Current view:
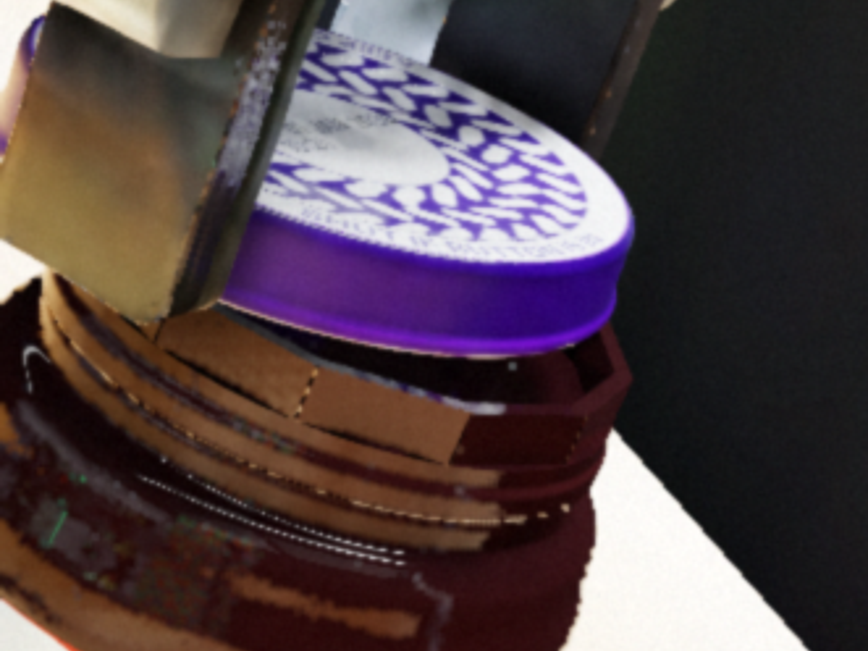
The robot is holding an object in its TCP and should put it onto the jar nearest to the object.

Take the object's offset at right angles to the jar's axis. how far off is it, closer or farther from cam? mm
farther, 1 mm
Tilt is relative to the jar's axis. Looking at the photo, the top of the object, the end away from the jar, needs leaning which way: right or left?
right
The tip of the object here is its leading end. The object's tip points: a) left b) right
b
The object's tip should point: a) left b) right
a
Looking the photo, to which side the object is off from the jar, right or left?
Left
